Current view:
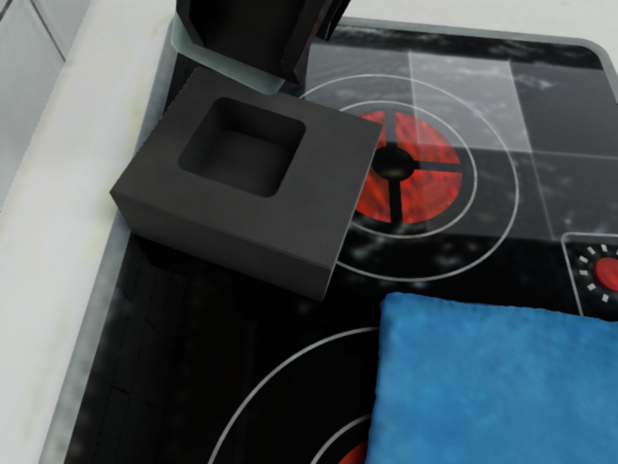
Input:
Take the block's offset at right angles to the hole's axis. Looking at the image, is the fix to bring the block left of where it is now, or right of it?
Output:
The fix is to bring it left.

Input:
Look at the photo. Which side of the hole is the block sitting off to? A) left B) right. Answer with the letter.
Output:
B

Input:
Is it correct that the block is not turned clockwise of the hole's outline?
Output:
Yes

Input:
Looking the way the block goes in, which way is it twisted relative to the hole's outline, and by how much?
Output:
Counterclockwise, 2°

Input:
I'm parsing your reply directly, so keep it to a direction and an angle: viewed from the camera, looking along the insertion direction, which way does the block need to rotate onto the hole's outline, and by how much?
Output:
clockwise 2°

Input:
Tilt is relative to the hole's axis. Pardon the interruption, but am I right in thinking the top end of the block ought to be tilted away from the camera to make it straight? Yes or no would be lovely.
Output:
No

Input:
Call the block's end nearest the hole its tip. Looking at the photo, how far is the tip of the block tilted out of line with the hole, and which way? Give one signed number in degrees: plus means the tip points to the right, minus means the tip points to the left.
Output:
-18°

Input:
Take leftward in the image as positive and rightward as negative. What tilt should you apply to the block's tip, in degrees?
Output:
-18°

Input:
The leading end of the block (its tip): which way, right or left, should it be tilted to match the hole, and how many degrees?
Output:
Right, 18°
